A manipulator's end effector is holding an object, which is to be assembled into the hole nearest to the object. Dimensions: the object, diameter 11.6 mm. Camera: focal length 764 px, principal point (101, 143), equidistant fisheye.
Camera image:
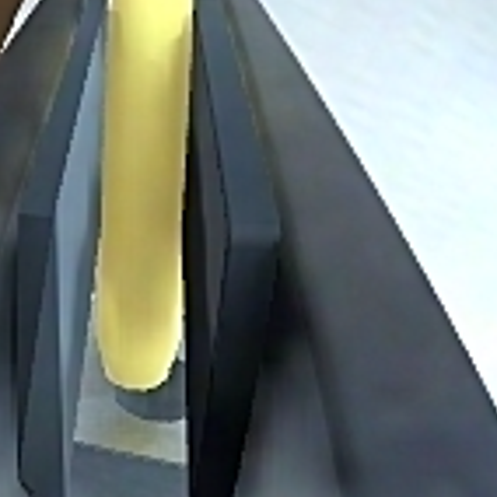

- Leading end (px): (136, 379)
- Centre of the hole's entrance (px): (160, 387)
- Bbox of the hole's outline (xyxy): [111, 356, 209, 421]
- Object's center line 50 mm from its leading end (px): (150, 36)
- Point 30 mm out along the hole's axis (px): (175, 213)
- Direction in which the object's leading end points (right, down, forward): [-0.01, 0.92, 0.40]
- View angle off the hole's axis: 47 degrees
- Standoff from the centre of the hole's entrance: 3.2 mm
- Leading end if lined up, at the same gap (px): (162, 371)
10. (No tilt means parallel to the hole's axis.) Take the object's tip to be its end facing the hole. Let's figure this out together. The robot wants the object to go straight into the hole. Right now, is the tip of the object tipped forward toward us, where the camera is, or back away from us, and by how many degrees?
Forward toward us, 2 degrees.
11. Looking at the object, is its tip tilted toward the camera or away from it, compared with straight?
toward
